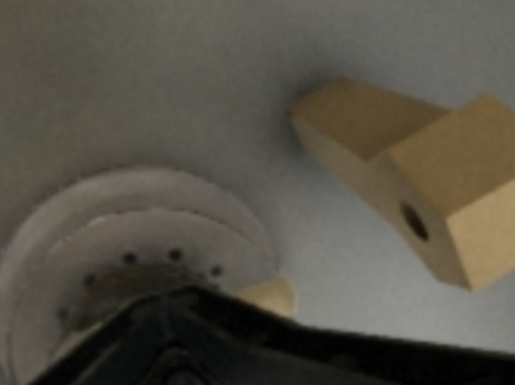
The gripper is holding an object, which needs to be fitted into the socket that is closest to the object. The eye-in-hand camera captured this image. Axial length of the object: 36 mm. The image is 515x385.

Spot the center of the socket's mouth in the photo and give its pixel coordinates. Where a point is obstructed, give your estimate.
(413, 220)

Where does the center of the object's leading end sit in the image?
(291, 294)

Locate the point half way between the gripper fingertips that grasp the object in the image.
(169, 332)

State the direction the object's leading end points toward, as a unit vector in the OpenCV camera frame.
[0.95, -0.24, 0.21]

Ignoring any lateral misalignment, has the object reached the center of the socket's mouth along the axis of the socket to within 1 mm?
No

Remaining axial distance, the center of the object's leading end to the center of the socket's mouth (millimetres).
27.6 mm

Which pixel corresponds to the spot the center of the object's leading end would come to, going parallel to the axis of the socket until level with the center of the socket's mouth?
(415, 223)

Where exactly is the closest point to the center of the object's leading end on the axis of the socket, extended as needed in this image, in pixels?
(290, 291)

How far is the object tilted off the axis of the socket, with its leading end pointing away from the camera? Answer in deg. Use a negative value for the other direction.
14

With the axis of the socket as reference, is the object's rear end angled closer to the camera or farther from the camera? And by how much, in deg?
14° closer

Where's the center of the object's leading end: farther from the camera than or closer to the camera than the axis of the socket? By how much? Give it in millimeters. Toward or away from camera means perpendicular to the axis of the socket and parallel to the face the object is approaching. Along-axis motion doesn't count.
0.4 mm closer
